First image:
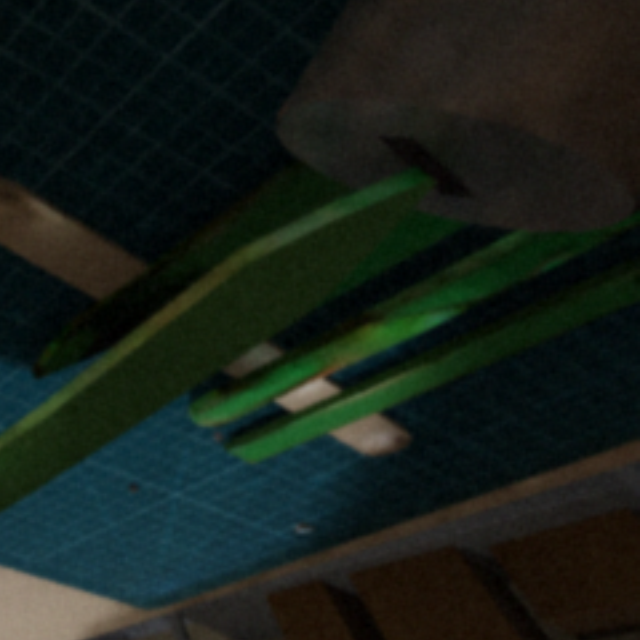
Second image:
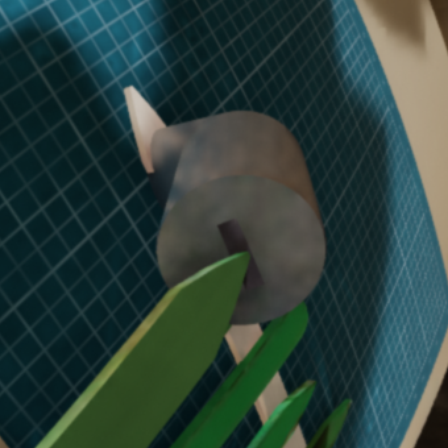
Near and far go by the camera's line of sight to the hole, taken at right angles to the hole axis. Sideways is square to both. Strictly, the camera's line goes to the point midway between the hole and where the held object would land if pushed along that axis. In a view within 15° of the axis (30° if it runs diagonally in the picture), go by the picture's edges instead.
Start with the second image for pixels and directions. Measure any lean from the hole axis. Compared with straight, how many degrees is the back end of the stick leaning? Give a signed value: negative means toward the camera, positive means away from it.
+10.7°
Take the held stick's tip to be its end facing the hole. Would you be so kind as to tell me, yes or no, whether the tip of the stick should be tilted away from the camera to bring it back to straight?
Yes
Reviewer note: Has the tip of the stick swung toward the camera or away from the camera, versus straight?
The tip has swung 10.7° toward the camera.
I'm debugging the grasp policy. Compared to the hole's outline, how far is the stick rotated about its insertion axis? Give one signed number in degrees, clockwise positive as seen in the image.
-2.7°
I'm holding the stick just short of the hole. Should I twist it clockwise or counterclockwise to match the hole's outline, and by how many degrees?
Clockwise, 2.7 degrees.
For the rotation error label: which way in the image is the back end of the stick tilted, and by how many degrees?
Left, 24.8°
